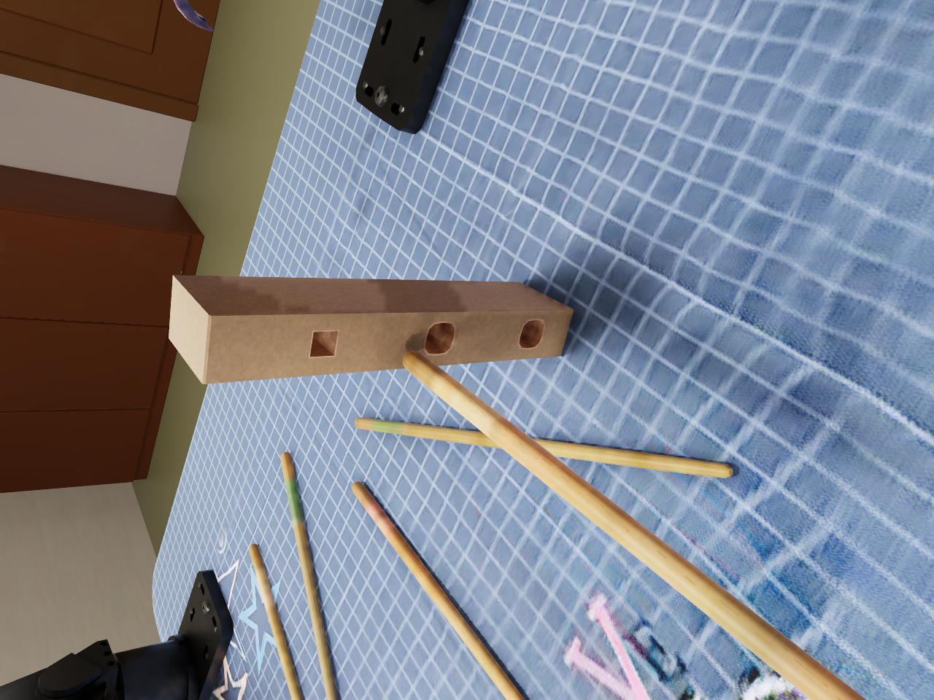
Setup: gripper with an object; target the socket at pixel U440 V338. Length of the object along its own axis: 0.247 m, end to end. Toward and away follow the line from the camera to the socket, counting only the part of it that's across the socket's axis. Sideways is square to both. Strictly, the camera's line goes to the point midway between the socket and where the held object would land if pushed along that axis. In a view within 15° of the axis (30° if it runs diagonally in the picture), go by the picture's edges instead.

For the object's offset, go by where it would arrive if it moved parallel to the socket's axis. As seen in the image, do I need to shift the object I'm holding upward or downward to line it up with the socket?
upward
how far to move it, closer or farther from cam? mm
farther, 14.6 mm
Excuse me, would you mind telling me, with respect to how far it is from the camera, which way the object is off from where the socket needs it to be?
Too near the camera
